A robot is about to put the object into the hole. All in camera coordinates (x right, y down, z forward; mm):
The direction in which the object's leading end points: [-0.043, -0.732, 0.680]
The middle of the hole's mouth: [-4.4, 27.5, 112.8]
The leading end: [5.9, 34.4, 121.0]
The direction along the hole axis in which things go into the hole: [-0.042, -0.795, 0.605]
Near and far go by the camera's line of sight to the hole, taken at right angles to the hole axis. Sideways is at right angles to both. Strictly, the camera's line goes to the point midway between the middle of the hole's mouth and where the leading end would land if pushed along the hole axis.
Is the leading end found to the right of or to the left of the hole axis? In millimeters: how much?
right, 10.0 mm
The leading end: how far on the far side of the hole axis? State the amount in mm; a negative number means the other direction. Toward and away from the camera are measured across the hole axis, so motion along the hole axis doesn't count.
10.9
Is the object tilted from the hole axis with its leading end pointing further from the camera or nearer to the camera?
further
